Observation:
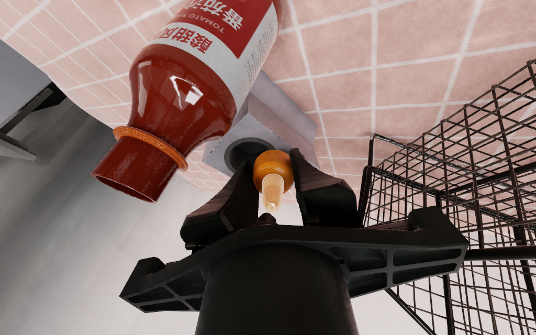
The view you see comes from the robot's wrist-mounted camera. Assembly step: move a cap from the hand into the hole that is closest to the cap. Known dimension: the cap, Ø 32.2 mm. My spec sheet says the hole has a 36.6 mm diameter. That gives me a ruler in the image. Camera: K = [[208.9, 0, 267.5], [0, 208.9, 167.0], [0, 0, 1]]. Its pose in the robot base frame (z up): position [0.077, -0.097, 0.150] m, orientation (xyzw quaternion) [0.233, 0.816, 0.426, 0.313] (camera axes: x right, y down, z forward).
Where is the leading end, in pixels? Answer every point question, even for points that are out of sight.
(273, 167)
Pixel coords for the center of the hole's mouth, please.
(251, 159)
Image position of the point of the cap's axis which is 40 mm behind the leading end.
(273, 198)
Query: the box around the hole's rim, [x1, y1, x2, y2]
[229, 141, 273, 174]
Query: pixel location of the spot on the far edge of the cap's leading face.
(273, 184)
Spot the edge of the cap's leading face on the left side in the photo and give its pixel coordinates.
(254, 167)
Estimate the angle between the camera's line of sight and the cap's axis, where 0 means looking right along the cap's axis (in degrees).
30 degrees
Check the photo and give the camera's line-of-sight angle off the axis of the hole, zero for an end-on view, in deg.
42 degrees
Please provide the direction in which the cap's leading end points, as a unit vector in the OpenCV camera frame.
[0.03, -0.50, 0.87]
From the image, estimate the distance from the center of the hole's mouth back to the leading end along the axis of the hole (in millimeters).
9.1 mm
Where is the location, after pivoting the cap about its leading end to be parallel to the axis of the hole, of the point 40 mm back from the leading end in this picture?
(277, 209)
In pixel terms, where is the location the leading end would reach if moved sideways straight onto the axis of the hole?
(251, 166)
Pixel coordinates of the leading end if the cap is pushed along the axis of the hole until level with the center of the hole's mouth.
(273, 159)
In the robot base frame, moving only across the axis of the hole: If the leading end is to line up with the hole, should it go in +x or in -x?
+x
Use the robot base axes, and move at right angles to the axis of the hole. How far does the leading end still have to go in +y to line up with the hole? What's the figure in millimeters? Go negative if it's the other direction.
-12.9
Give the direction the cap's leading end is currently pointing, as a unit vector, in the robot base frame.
[0.54, 0.23, -0.81]
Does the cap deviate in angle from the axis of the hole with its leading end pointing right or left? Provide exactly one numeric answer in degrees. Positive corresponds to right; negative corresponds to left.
4
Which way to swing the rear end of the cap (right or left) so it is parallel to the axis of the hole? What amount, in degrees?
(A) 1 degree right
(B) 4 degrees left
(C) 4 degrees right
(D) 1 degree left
C
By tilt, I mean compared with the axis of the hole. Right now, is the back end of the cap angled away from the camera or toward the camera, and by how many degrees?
Toward the camera, 14 degrees
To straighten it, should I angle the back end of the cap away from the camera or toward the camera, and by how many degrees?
Away from the camera, 14 degrees
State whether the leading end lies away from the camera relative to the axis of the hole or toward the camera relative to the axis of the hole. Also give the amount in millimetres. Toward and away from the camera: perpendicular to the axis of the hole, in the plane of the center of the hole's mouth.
Away, 1.5 mm
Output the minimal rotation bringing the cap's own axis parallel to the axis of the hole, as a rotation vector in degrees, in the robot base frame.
[-12, 6, -6]
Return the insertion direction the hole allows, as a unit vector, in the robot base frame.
[0.46, 0.00, -0.89]
